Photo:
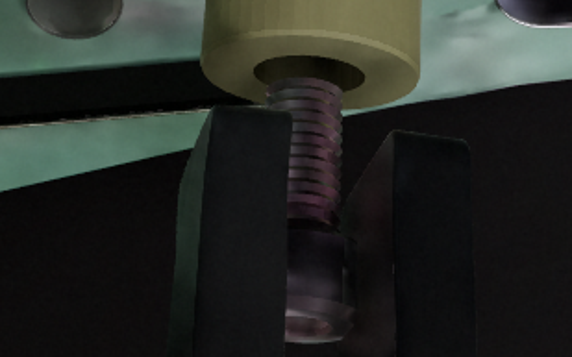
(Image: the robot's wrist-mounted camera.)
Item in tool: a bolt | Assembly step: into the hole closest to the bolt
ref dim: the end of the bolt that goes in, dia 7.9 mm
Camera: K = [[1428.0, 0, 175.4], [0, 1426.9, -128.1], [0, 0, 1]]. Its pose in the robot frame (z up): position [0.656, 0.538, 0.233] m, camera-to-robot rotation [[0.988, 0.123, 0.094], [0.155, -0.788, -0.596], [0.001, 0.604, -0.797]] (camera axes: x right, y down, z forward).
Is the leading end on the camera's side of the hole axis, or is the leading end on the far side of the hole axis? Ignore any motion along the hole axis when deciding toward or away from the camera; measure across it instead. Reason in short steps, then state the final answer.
Leading end at (304, 93), hole at (309, 75)
Gap along the axis ≈ 3.3 mm
Pushed straight in, it lands at (305, 63)
Its miss has a component of 12.0 px towards the camera
Scale that way ≈ 3.33 px/mm
Offset = 12.0 / 3.33 = 3.6 mm
Final answer: Camera's side

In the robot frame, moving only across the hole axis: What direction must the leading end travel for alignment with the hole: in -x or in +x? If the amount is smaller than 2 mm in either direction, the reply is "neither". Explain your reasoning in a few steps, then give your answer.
Move right ≈ 0.4 mm, along [0.98, 0.17, 0.11]
Move away from the camera ≈ 3.6 mm, along [0.20, -0.88, -0.42]
x: 0.4 × 0.98 + 3.6 × 0.2 = 1.1 mm
Final answer: neither

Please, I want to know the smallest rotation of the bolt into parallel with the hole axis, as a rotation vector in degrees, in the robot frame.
[5, 0, 0]

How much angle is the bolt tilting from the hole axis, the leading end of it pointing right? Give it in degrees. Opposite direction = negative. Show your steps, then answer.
Leading end at (304, 93)
20 mm back along its center line: (297, 288)
If it were straight, that would be at (293, 293)
The difference has a component of 3.3 px right
At about 10.57 px/mm, that's 3.3 / 10.57 = 0.3 mm
Its tail end leans asin(0.3 / 20) = 1° that way, so its leading end points left
Final answer: -1

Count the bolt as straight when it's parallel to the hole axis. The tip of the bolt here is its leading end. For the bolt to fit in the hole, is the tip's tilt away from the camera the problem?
Yes

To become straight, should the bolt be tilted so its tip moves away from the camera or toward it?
It should be tilted so its tip moves toward the camera.

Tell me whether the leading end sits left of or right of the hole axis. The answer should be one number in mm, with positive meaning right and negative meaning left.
-0.4

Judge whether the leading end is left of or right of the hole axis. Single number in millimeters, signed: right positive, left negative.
-0.4

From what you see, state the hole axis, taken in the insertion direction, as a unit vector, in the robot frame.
[0.03, 0.43, -0.90]

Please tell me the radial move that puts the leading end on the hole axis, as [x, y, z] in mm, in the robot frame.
[1.1, -3.1, -1.5]
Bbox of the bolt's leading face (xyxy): [265, 77, 343, 109]
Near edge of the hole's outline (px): (310, 55)
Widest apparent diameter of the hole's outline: 112 px
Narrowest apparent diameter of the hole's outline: 38 px
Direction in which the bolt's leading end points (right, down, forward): [0.08, -0.84, 0.54]
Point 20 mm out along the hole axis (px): (299, 266)
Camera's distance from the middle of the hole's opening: 15.3 cm
